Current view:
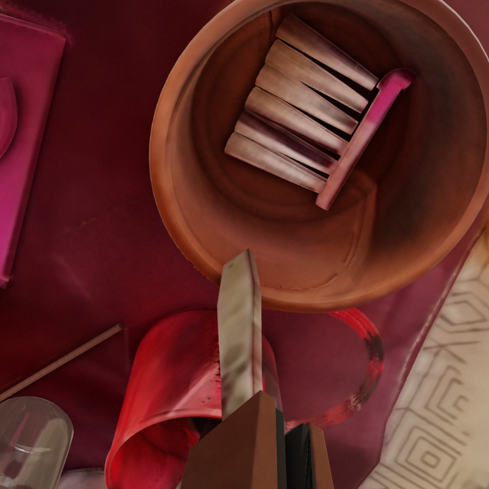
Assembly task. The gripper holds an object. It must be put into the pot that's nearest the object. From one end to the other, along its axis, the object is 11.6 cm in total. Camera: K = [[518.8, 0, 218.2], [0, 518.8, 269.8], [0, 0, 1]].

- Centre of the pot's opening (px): x=322, y=169
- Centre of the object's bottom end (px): x=238, y=259
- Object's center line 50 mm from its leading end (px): x=240, y=337
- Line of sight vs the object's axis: 28°
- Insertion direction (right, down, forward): [0.01, -0.48, 0.88]
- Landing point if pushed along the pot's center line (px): x=238, y=255

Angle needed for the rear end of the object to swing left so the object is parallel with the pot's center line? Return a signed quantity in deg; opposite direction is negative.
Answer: -1

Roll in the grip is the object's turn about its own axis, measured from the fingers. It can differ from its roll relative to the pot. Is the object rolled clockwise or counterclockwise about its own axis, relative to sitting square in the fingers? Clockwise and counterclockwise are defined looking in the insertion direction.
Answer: Clockwise

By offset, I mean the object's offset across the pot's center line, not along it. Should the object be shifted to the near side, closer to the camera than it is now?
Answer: Yes

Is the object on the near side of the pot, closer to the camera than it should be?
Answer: No

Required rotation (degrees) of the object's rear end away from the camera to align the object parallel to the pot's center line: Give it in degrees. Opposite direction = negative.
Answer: 0

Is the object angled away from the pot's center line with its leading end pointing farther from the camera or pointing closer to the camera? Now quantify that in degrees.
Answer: 0°
